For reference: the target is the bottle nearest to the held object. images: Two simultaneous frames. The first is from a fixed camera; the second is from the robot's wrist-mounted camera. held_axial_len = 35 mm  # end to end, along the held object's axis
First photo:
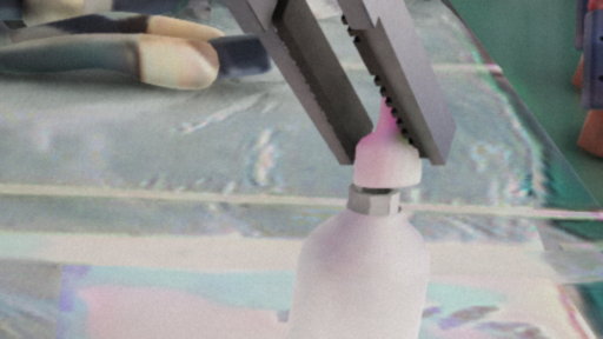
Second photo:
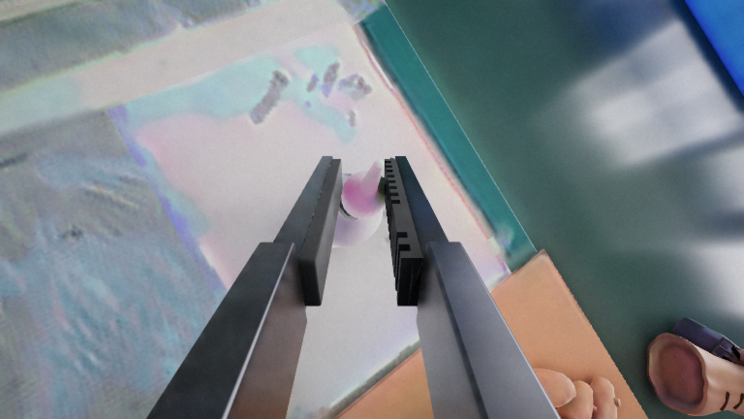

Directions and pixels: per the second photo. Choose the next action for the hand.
Swing the held object's back end 4.0° to the right and 3.3° toward the bottom of the picture, pivoting on its lower end. Move the held object 2.7 mm to the left and 1.1 mm toward the bottom of the picture. Then guide it straight on.
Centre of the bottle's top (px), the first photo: [374, 188]
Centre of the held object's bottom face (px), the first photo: [386, 184]
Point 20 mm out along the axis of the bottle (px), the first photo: [381, 111]
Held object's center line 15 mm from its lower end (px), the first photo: [389, 125]
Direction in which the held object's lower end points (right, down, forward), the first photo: [-0.03, 0.97, 0.22]
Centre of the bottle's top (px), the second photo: [355, 201]
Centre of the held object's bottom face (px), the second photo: [362, 198]
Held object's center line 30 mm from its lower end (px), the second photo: [374, 170]
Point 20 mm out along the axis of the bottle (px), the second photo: [365, 189]
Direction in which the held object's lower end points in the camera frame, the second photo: [-0.14, 0.22, 0.96]
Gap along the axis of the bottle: 1.3 mm
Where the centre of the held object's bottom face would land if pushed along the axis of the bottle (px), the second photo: [362, 199]
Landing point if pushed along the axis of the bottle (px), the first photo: [386, 189]
